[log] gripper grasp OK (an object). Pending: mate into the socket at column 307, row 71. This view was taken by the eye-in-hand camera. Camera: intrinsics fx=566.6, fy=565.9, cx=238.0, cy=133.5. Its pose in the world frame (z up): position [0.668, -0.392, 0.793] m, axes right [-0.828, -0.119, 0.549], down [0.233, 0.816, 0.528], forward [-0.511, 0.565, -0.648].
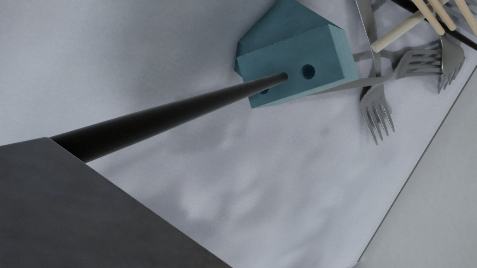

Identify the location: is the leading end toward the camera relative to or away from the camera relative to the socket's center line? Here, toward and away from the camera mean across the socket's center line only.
away
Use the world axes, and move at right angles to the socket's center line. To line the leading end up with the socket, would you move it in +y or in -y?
-y
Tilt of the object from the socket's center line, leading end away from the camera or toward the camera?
away
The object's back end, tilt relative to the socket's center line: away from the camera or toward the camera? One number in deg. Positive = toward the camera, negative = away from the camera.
3
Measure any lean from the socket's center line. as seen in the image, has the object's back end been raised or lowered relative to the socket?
it's been lowered.
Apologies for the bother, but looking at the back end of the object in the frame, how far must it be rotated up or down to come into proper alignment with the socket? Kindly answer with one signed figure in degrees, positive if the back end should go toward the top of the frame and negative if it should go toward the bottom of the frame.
+5°
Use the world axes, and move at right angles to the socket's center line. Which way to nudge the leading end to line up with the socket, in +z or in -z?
+z
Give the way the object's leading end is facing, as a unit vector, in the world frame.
[-0.78, 0.34, -0.52]
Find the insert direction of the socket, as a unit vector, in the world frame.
[-0.80, 0.41, -0.44]
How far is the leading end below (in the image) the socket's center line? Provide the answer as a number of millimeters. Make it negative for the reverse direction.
2.8
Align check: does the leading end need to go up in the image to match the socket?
yes
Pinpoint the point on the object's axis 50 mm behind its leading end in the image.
(251, 87)
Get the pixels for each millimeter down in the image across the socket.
2.1
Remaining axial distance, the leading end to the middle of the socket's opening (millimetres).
Unclear from nearly end-on: probably 0 to 29 mm. A side view would settle it.
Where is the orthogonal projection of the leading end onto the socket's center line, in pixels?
(301, 71)
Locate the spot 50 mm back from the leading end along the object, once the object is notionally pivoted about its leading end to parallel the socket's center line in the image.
(245, 75)
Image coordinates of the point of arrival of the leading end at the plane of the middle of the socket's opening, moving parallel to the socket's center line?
(290, 77)
